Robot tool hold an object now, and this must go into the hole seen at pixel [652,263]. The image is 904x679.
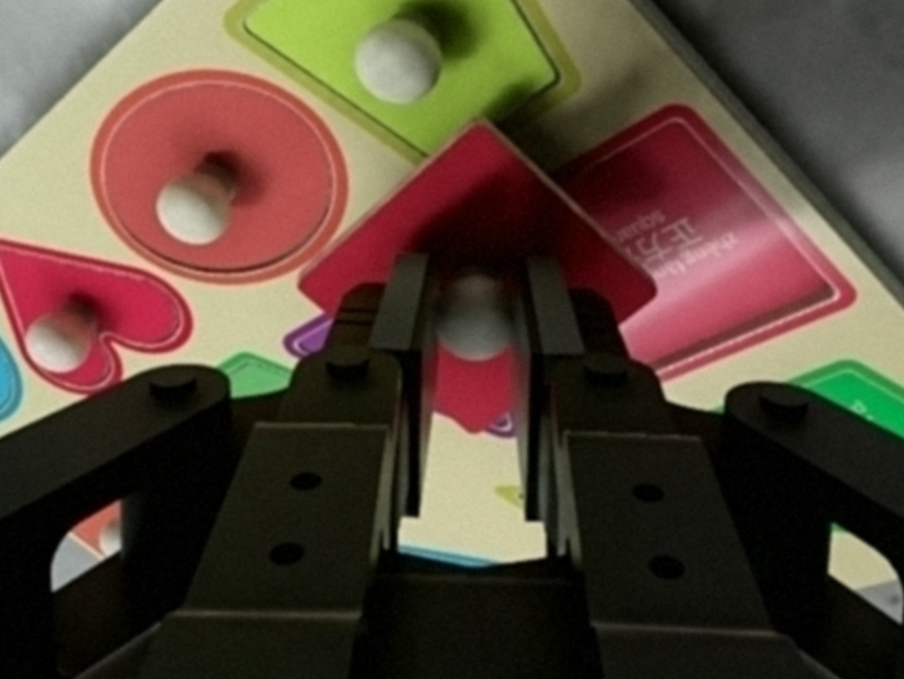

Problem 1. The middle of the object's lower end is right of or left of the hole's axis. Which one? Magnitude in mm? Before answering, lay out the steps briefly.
Leading end at (476, 278), hole at (652, 263)
Gap along the axis ≈ 13.0 mm
Pushed straight in, it lands at (492, 226)
Its miss has a component of 164.8 px left
Scale that way ≈ 5.86 px/mm
Offset = 164.8 / 5.86 = 28.1 mm
Answer: left, 28.1 mm
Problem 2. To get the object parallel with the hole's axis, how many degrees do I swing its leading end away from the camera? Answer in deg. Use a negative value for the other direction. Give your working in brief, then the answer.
If it were straight, the object would be seen about 46° from end-on
It's seen about 33° from end-on
Its rear end leans 46 - 33 = 13° closer to the camera, so its leading end points farther from the camera
Answer: -13
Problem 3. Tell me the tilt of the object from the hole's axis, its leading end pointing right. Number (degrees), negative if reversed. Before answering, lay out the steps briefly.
Leading end at (476, 278)
10 mm back along its center line: (475, 314)
If it were straight, that would be at (462, 323)
The difference has a component of 11.7 px right
At about 6.45 px/mm, that's 11.7 / 6.45 = 1.8 mm
Its rear end leans asin(1.8 / 10) = 10° that way, so its leading end points left
Answer: -10
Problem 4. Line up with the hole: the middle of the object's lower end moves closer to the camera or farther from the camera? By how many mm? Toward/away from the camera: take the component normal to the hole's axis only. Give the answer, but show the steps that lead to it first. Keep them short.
Leading end at (476, 278), hole at (652, 263)
Gap along the axis ≈ 13.0 mm
Pushed straight in, it lands at (492, 226)
Its miss has a component of 0.9 px closer to the camera
Scale that way ≈ 4.3 px/mm
Offset = 0.9 / 4.3 = 0.2 mm
Answer: farther, 0.2 mm
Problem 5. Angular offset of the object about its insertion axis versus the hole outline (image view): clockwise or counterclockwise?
counterclockwise
